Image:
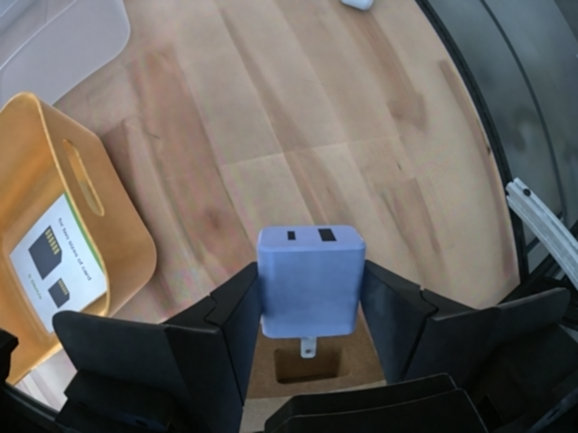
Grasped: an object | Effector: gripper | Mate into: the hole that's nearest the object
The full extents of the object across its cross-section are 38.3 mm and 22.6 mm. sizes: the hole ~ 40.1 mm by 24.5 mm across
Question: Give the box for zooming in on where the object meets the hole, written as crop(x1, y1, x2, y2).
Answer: crop(140, 133, 440, 433)
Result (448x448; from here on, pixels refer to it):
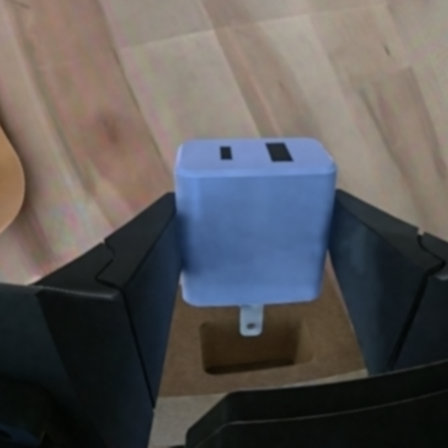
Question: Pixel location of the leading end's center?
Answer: (248, 319)
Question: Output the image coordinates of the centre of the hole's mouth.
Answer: (255, 342)
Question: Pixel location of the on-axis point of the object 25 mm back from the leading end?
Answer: (251, 256)
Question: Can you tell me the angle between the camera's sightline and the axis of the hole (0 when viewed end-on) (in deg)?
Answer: 35
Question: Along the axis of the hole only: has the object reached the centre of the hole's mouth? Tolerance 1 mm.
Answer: No
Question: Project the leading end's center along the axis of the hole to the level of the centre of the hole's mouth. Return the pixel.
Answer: (247, 354)
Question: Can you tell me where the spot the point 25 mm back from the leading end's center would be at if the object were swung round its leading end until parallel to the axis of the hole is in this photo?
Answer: (251, 263)
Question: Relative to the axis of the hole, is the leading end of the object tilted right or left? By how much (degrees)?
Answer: 0°
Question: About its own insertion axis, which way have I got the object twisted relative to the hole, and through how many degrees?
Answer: Clockwise, through 4 degrees.
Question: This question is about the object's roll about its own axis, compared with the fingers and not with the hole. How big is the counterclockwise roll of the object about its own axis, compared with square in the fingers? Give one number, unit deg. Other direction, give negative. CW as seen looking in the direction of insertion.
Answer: 1
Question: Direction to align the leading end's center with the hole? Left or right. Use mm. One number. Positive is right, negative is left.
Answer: 2.6
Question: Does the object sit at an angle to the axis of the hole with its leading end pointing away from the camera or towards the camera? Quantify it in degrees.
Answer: 7° towards
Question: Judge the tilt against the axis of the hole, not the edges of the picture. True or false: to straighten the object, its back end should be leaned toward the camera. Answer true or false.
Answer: true
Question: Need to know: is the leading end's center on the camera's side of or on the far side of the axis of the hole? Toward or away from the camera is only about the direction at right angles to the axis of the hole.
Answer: Camera's side
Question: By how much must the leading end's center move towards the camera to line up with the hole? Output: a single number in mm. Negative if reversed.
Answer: -5.7
